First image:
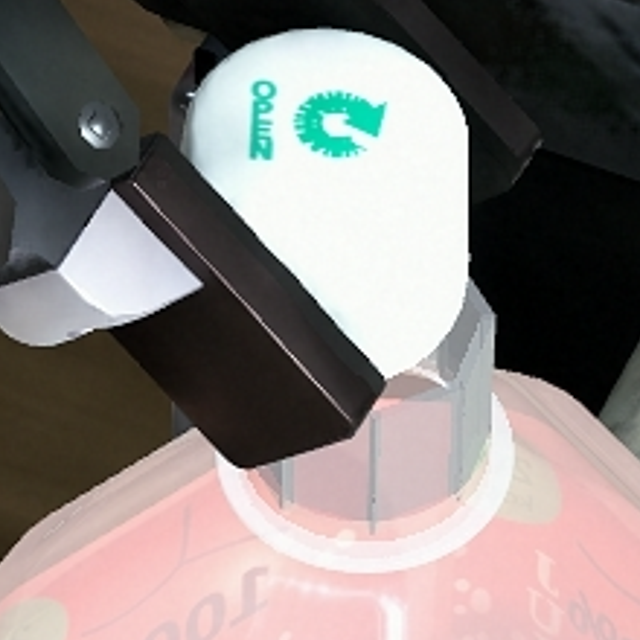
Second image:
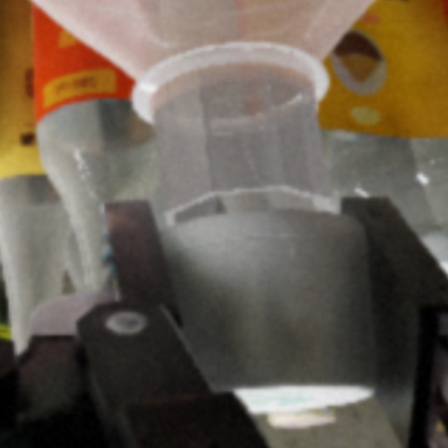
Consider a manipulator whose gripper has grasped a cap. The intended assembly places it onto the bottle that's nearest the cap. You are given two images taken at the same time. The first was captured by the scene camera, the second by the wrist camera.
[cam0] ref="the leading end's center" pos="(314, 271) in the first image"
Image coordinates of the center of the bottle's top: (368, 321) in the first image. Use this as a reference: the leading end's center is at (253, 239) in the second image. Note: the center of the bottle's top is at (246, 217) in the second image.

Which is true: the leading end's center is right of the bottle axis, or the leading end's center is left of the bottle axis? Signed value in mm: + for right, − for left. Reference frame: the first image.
-5.9

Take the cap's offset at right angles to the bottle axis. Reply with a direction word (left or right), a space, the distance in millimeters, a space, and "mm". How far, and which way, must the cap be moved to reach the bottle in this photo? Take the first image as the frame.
right 5.9 mm

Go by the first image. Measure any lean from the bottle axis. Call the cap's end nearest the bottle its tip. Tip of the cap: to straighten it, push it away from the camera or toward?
Toward

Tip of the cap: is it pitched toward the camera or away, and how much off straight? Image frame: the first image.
Away, 2°

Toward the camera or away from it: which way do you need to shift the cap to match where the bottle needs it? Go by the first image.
Toward

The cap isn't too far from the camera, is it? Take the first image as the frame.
Yes, it is.
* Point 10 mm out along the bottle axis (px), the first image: (369, 261)
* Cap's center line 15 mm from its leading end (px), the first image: (322, 182)
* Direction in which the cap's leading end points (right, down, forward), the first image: [-0.04, 0.60, 0.80]
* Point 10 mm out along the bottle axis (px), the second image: (254, 279)
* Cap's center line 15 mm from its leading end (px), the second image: (264, 340)
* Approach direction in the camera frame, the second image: [-0.04, -0.90, 0.44]
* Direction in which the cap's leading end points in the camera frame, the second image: [-0.03, -0.92, 0.39]
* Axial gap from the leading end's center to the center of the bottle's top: 5.7 mm
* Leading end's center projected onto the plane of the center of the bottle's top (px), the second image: (248, 203)
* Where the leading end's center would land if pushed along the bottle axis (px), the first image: (313, 304)
